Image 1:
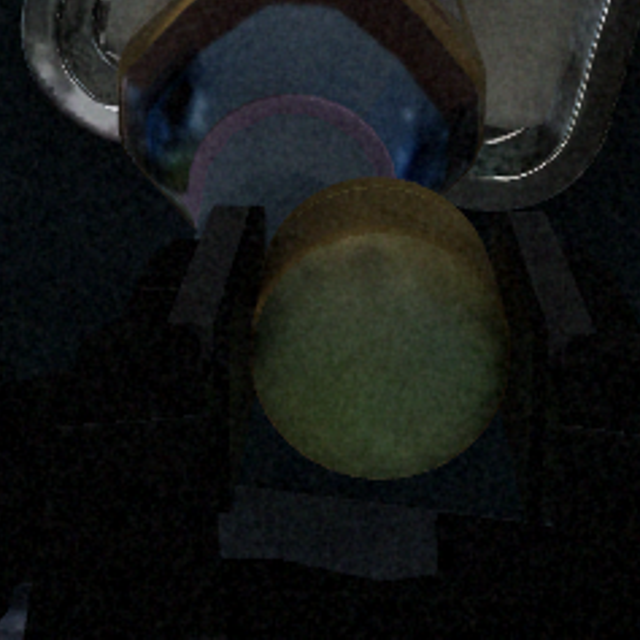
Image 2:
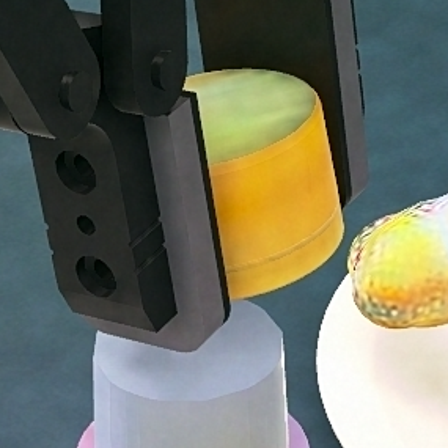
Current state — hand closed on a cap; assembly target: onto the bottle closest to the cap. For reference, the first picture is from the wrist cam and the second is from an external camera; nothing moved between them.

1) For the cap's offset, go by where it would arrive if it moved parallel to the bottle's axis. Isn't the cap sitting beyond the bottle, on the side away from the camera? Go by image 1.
No

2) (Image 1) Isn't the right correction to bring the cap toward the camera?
No

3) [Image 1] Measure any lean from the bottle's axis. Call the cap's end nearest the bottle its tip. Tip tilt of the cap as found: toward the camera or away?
As found, the tip is tilted 9.7° away from the camera.

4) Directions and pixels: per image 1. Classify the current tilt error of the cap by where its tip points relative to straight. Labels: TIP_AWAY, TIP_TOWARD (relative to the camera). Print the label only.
TIP_AWAY

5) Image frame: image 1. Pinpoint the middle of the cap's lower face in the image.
[376, 290]

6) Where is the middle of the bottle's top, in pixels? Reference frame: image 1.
[286, 258]

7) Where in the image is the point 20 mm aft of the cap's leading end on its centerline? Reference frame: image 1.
[378, 353]

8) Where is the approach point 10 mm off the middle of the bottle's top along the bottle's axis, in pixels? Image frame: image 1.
[281, 295]

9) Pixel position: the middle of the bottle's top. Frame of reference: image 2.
[188, 344]

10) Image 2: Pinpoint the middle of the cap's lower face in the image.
[232, 246]

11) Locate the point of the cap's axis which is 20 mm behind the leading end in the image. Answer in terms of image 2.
[205, 121]

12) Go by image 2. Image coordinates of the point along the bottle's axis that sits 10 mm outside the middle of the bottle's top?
[184, 285]

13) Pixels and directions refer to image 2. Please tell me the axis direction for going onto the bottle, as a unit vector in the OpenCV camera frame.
[0.09, 0.84, 0.53]

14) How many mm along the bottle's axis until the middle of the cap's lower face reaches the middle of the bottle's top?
8.9 mm

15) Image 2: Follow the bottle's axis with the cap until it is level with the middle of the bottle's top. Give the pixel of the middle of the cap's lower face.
[234, 298]

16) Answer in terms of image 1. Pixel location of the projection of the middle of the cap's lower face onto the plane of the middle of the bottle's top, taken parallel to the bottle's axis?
[375, 257]

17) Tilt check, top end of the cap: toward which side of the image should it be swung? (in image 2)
Right

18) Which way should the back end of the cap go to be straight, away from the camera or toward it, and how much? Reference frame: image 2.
Toward the camera, 5.3 degrees.

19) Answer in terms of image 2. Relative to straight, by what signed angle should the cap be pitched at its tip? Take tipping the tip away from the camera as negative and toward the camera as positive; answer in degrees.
-5.3°
